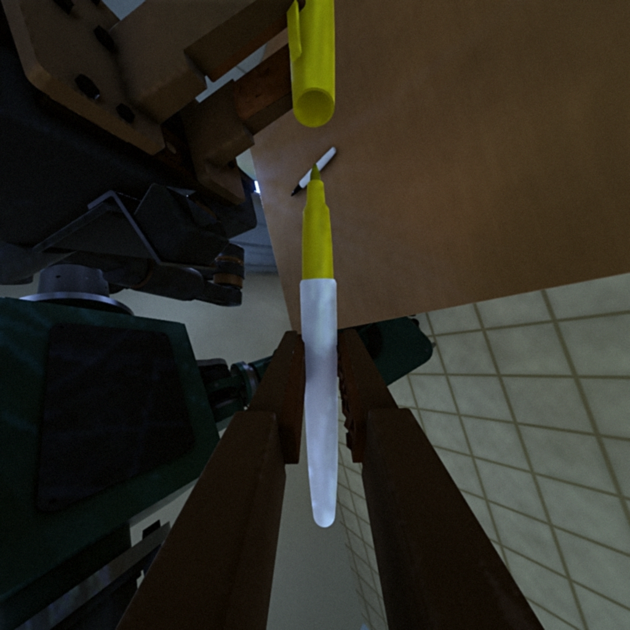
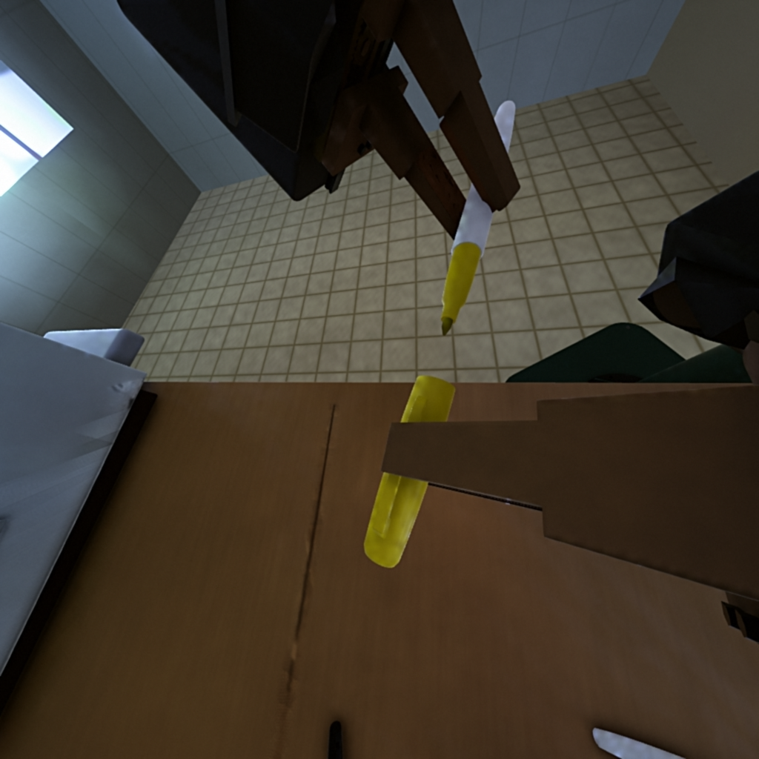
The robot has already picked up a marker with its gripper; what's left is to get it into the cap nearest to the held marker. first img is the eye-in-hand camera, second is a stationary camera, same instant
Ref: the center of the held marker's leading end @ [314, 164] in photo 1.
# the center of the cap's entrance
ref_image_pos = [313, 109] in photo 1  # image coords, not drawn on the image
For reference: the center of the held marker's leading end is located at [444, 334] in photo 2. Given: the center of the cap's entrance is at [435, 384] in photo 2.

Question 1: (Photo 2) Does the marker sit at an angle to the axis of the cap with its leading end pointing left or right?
Right

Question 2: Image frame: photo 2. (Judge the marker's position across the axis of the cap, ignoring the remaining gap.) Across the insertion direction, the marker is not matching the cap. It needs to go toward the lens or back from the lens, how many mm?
Back from the lens, 2.1 mm.

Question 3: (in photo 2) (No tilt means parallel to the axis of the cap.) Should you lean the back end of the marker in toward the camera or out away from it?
away
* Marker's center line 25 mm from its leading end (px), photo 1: [317, 246]
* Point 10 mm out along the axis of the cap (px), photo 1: [314, 144]
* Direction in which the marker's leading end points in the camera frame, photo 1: [-0.03, -1.00, -0.09]
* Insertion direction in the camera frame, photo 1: [-0.03, -0.99, -0.14]
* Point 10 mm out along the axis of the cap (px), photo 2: [443, 358]
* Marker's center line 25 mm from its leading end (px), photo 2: [460, 277]
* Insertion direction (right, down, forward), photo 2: [-0.36, 0.90, -0.26]
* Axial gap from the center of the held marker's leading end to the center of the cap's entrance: 17.7 mm
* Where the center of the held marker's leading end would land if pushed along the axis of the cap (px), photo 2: [429, 380]
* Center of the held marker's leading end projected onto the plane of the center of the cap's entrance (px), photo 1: [312, 99]

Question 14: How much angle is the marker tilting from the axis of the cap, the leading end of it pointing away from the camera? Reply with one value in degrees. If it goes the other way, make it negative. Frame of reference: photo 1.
+3

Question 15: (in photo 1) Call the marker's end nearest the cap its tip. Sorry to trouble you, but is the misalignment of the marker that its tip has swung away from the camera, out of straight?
Yes
